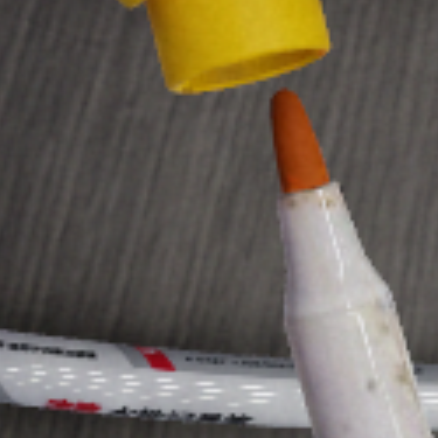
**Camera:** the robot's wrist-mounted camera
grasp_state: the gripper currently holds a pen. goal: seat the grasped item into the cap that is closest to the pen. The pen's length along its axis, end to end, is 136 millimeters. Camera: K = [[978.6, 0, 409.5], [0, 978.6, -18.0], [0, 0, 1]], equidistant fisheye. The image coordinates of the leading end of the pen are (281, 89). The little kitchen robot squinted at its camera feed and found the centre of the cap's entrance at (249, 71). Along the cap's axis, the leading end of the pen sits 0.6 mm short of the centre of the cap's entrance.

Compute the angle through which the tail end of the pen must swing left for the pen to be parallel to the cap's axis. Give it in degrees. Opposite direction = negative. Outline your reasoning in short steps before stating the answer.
Leading end at (281, 89)
20 mm back along its center line: (350, 355)
If it were straight, that would be at (356, 357)
The difference has a component of 5.4 px left
At about 13.92 px/mm, that's 5.4 / 13.92 = 0.4 mm
Its tail end leans asin(0.4 / 20) = 1° that way, so its leading end points right
=> -1
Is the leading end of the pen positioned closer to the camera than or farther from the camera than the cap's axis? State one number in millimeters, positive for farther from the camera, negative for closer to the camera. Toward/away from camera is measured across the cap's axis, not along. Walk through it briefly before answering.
Leading end at (281, 89), cap at (249, 71)
Gap along the axis ≈ 0.6 mm
Pushed straight in, it lands at (279, 81)
Its miss has a component of 16.8 px farther from the camera
Scale that way ≈ 2.0 px/mm
Offset = 16.8 / 2.0 = 8.4 mm
=> 8.4
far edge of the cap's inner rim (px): (253, 80)
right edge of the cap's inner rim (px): (319, 53)
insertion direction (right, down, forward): [-0.27, -0.94, 0.19]
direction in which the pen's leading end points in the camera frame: [-0.24, -0.96, 0.12]
